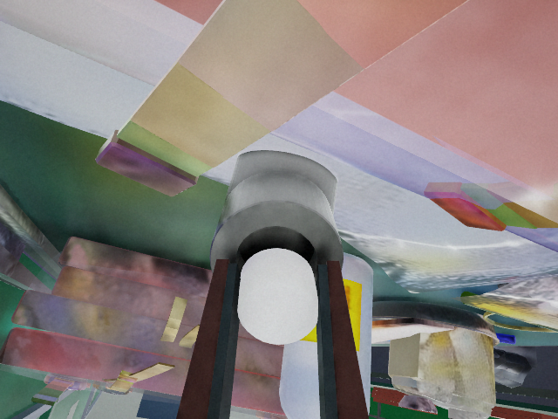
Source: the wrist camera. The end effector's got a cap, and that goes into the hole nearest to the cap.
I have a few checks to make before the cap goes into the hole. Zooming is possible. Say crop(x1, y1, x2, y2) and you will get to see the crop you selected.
crop(190, 170, 380, 360)
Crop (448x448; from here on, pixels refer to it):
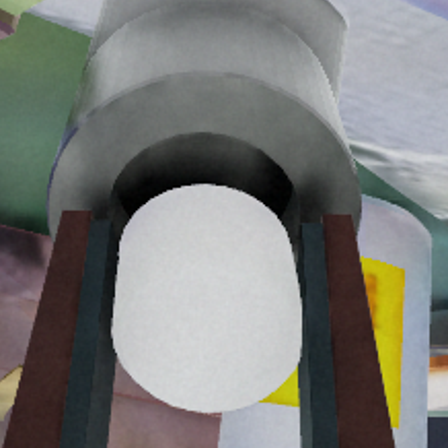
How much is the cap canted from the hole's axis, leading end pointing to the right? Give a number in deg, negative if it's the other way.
+1
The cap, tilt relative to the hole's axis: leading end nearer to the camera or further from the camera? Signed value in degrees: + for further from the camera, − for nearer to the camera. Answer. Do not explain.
+1
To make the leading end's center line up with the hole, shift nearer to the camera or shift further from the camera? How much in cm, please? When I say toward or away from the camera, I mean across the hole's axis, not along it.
0.68 cm nearer
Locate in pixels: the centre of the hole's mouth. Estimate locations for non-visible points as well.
(204, 217)
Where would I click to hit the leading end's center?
(205, 260)
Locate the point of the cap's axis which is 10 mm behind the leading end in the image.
(203, 299)
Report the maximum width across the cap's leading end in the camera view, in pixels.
173
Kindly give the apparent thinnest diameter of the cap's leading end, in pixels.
144
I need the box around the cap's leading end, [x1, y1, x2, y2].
[119, 184, 292, 329]
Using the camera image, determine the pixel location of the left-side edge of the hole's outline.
(107, 217)
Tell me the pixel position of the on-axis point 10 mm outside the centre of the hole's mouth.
(203, 255)
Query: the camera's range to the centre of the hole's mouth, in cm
13.7 cm
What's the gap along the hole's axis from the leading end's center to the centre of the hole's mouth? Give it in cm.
0.20 cm
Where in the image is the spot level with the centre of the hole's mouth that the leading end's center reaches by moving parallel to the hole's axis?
(205, 252)
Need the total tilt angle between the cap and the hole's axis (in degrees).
2
